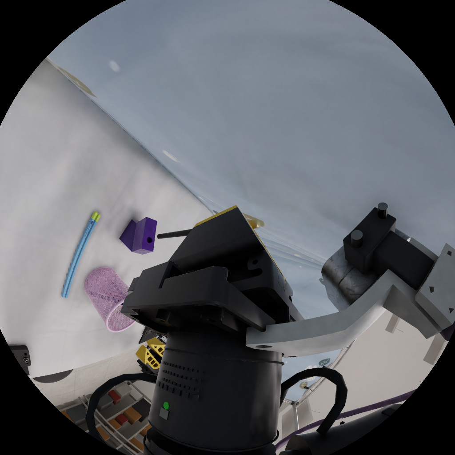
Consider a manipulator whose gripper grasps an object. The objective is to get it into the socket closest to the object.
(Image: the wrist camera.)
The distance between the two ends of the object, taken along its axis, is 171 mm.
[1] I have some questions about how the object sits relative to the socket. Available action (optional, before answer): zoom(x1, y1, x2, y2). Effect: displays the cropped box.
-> zoom(120, 200, 220, 300)
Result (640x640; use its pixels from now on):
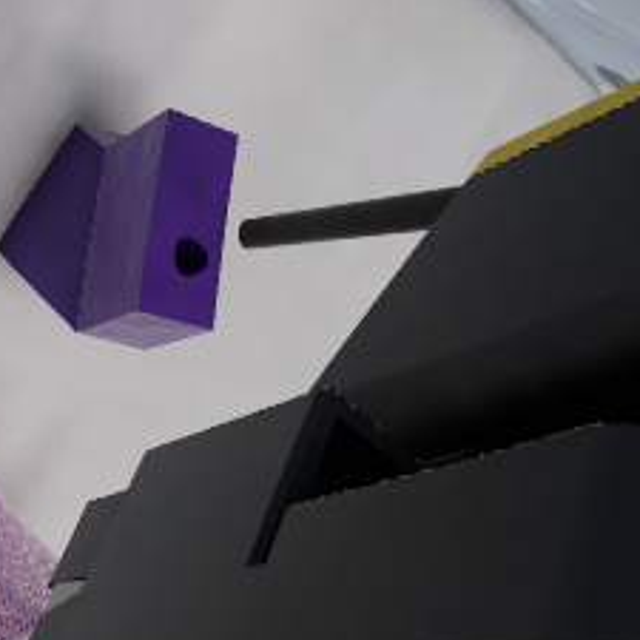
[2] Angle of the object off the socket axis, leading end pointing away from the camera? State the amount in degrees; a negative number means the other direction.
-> 10
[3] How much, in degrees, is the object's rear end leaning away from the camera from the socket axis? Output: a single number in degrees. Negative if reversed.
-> -10
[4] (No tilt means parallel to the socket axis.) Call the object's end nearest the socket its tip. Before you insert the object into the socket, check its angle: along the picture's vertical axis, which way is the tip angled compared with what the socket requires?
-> Up
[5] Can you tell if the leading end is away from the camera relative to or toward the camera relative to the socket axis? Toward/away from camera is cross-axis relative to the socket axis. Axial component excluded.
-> away
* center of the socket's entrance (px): (190, 257)
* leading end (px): (251, 234)
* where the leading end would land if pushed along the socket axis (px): (204, 253)
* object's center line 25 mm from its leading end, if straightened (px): (310, 211)
